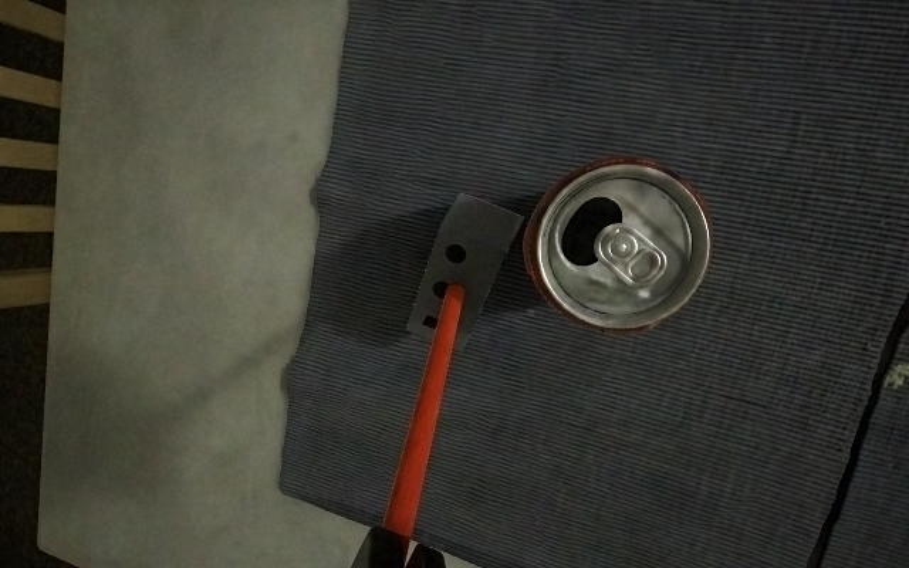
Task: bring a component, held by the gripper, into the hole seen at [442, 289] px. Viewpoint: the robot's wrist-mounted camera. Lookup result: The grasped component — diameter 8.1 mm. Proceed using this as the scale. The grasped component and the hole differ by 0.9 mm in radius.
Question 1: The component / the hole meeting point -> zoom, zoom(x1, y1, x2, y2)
zoom(410, 190, 560, 340)
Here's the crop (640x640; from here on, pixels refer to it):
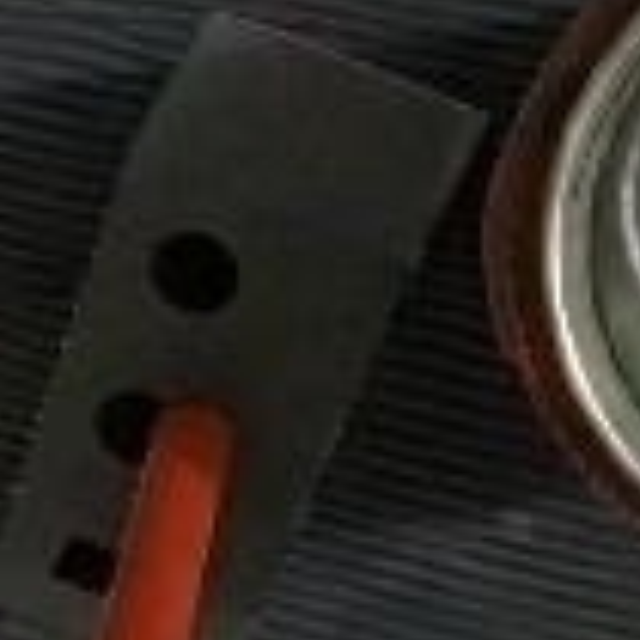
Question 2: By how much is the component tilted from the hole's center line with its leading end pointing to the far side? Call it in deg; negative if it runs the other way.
-1
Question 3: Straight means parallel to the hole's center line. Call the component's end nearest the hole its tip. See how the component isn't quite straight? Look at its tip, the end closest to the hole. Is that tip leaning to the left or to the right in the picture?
Left
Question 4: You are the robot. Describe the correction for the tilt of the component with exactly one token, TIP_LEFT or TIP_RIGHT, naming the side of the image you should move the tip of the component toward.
TIP_RIGHT
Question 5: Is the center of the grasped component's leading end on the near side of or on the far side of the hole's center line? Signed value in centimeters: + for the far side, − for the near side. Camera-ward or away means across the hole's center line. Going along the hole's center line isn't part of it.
-0.91
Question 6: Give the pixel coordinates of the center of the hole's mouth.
[136, 427]
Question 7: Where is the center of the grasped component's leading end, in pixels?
[195, 425]
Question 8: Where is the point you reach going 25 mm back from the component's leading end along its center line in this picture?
[158, 575]
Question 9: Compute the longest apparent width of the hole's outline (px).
88 px
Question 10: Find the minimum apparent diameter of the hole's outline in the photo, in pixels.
71 px
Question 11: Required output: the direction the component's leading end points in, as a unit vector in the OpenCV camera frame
[0.14, -0.57, 0.81]
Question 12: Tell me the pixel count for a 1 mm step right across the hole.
8.9
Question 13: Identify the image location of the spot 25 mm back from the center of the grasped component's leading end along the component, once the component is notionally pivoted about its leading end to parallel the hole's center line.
[137, 564]
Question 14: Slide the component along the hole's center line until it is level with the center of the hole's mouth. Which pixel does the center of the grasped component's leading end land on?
[211, 386]
